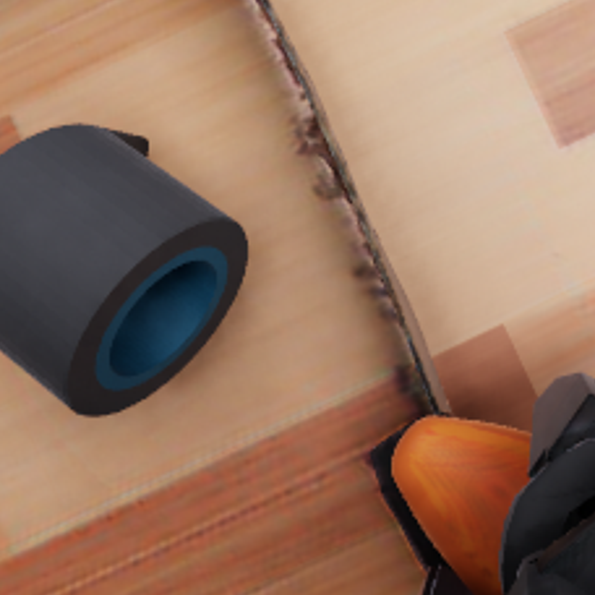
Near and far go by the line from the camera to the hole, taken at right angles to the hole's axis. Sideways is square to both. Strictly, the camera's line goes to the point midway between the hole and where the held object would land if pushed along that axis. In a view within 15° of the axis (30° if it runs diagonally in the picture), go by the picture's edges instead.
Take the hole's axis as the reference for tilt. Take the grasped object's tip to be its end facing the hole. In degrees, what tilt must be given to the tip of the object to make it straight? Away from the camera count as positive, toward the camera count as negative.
+13°
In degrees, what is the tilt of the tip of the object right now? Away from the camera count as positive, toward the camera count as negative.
-13°
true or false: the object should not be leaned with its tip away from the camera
false
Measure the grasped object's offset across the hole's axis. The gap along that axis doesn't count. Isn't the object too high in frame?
Yes
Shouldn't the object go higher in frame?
No
